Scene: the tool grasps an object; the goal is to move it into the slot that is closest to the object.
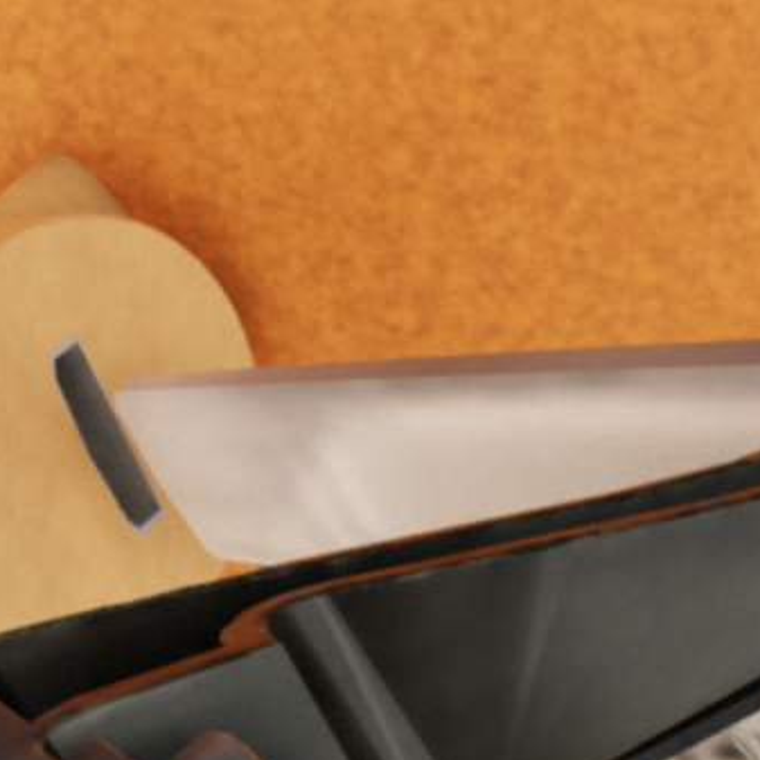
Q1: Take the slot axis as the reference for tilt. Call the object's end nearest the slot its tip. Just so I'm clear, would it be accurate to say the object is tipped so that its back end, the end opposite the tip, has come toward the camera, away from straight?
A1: Yes
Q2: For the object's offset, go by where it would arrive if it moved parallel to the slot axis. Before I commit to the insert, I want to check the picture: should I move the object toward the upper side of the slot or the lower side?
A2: Move it toward the upper side in the picture.
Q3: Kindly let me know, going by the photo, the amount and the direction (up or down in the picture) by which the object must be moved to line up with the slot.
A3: Up, 3.7 mm
